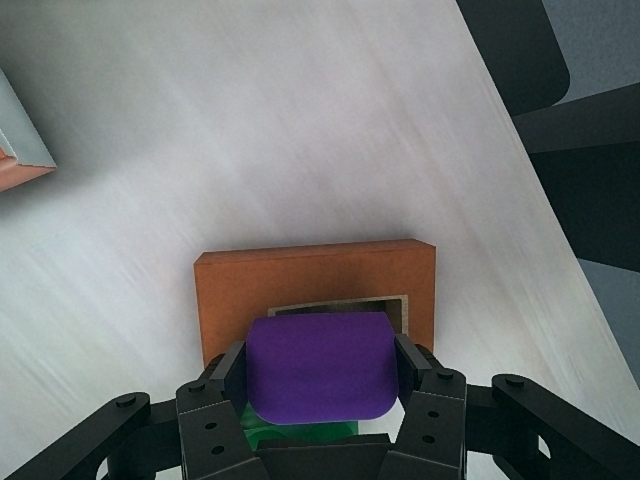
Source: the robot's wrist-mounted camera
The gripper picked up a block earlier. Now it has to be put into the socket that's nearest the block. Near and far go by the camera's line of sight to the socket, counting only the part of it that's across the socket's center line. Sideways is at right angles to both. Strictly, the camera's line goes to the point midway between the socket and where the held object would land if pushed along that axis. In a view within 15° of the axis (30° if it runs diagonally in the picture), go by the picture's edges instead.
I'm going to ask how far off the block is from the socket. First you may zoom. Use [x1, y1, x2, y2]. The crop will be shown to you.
[150, 160, 470, 480]
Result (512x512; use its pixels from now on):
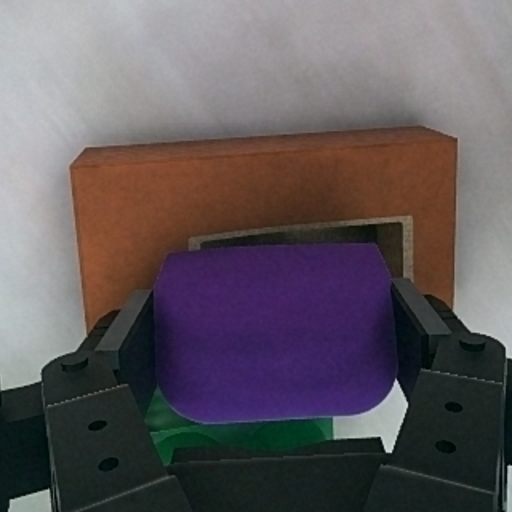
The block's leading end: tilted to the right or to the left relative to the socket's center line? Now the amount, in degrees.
right, 9 degrees
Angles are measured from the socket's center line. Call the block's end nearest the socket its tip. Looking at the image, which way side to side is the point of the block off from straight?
Right
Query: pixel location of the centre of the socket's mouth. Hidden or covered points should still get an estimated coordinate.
(306, 279)
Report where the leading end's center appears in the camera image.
(273, 291)
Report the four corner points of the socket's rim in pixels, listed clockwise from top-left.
(199, 239), (403, 220), (403, 316), (205, 340)
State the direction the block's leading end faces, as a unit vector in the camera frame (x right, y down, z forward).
[-0.02, -0.24, 0.97]
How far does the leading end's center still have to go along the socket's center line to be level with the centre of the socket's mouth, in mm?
5 mm
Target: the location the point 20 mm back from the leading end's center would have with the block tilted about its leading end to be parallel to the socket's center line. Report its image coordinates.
(286, 325)
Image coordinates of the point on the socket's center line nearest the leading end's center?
(310, 286)
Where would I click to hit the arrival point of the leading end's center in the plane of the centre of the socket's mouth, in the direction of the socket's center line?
(271, 283)
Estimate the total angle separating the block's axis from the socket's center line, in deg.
9 degrees
